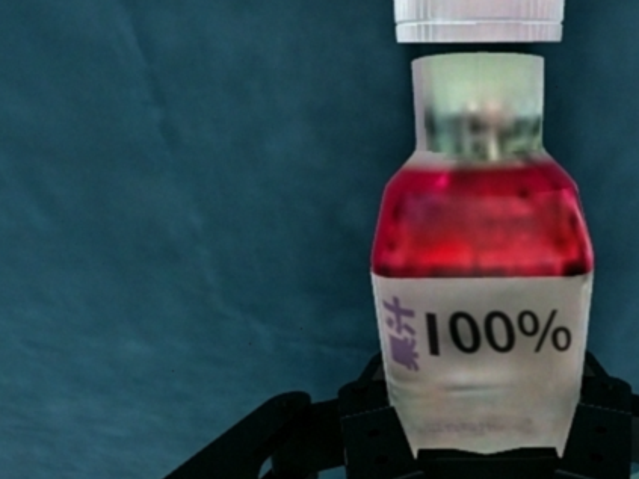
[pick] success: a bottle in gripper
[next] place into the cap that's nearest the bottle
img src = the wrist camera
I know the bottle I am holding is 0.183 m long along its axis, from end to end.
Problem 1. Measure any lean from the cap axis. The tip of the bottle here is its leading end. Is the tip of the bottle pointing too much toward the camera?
No
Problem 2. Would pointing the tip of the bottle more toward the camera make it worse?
No
